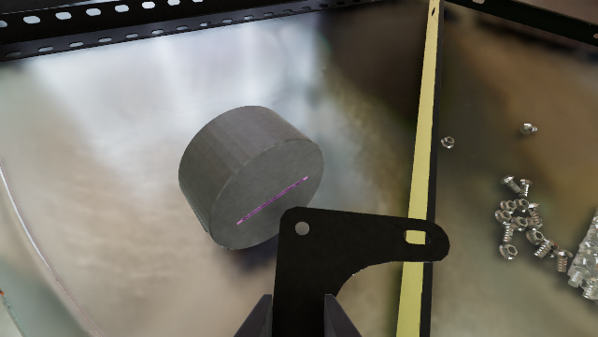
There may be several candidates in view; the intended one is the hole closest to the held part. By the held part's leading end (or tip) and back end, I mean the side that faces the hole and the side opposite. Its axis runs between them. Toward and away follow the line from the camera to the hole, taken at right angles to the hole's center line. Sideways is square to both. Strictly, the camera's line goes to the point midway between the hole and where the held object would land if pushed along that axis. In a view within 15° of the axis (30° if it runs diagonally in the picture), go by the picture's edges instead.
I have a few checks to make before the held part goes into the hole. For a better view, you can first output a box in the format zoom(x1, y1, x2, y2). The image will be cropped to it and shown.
zoom(200, 87, 450, 337)
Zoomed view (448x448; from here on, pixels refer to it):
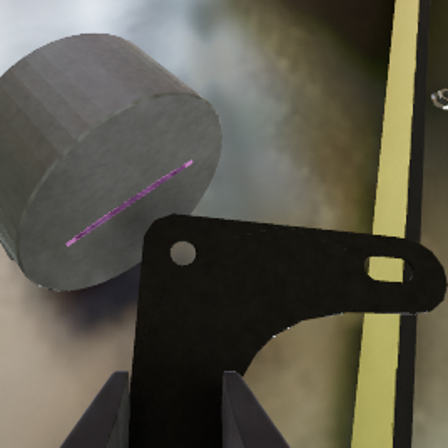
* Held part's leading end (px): [154, 220]
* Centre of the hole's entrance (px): [133, 199]
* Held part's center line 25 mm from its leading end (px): [220, 294]
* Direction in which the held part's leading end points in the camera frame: [-0.65, -0.64, 0.40]
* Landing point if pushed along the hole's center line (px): [133, 198]
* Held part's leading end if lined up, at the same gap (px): [154, 222]
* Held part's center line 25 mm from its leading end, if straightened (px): [219, 290]
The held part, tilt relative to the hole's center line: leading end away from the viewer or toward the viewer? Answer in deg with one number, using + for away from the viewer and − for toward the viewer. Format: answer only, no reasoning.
-9
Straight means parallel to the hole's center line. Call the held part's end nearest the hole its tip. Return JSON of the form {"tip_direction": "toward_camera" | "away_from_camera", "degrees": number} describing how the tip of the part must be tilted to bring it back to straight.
{"tip_direction": "away_from_camera", "degrees": 9}
